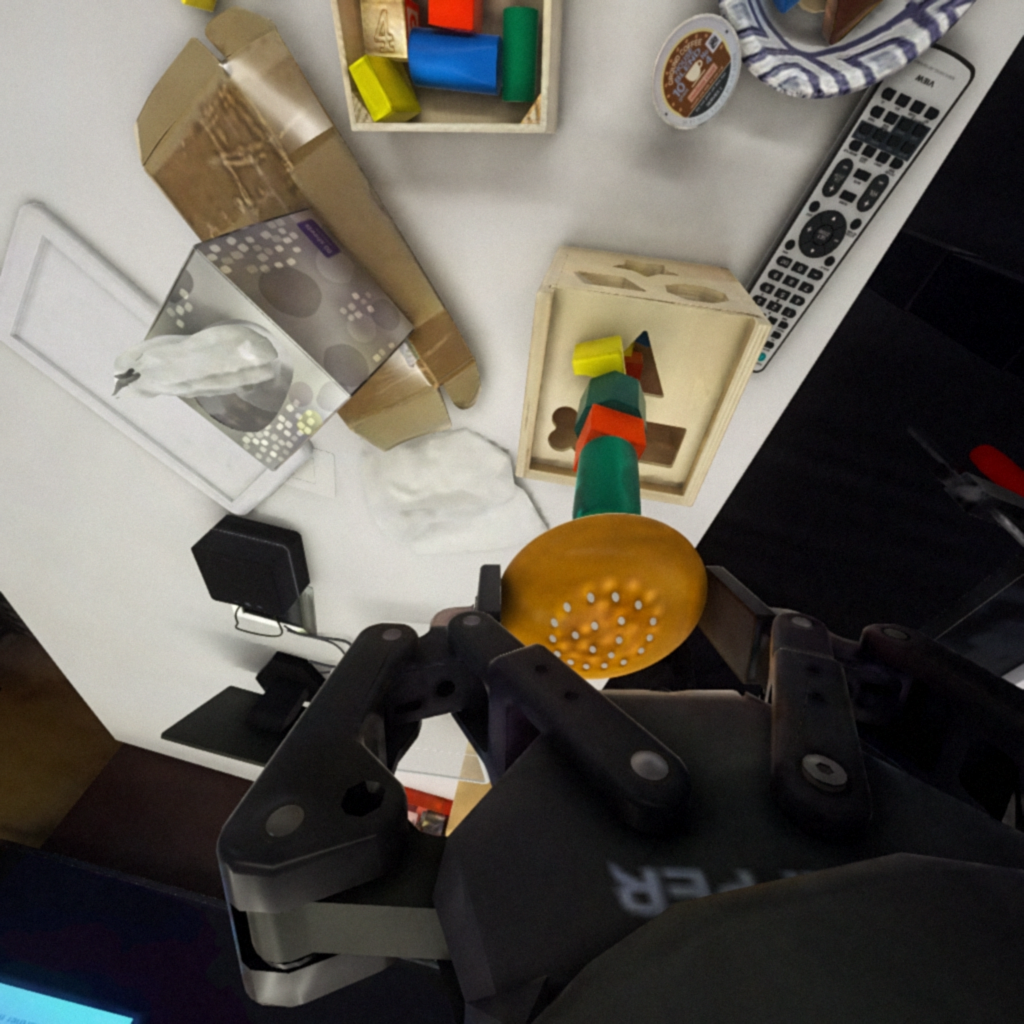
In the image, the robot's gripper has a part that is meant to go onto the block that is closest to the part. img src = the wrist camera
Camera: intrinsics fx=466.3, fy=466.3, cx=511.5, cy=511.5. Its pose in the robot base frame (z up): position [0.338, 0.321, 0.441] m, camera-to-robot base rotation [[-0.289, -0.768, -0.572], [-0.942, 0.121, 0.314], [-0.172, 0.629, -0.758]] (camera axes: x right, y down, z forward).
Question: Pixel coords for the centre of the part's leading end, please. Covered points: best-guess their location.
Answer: (597, 594)
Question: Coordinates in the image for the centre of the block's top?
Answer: (605, 536)
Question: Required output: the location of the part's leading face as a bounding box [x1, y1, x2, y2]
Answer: [496, 511, 699, 658]
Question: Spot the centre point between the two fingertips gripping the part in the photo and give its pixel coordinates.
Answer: (595, 582)
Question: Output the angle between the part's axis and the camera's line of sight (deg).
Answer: 47.5
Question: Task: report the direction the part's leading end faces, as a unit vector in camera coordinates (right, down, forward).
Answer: [-0.07, -0.58, 0.81]
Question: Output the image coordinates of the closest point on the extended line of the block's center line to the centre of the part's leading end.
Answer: (603, 614)
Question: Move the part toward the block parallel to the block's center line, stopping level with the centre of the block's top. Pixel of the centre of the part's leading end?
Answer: (601, 516)
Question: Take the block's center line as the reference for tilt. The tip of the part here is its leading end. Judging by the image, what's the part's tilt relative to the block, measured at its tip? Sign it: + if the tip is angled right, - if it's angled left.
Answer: -14.4°
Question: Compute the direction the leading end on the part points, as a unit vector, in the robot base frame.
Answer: [0.00, 0.25, -0.97]
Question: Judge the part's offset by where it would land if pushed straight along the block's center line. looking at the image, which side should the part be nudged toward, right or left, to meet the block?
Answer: right
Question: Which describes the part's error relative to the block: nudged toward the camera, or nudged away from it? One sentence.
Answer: It's nudged toward the camera.
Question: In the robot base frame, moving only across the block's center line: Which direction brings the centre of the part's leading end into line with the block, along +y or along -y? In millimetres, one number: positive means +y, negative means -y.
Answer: -0.1
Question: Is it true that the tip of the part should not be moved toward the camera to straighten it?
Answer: No
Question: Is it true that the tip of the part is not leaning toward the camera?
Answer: Yes
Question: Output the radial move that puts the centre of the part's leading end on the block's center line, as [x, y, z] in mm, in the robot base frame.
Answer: [-11.1, -0.1, 0.0]
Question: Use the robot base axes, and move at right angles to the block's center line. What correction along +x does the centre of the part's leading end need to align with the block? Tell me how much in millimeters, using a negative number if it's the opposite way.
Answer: -11.1
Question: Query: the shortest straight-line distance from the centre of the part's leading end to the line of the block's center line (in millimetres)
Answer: 11.1
